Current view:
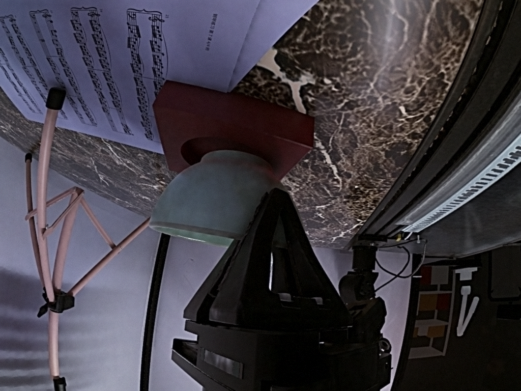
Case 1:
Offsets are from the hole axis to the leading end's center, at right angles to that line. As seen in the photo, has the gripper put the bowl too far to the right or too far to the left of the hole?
It has put it too far to the right.
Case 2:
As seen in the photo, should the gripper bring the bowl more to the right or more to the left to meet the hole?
It should bring it more to the left.
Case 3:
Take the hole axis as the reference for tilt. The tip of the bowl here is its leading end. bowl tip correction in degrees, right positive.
3
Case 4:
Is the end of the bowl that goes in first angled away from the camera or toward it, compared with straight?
toward
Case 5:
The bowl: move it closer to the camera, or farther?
Farther
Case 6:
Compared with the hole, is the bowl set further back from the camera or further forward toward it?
Further forward
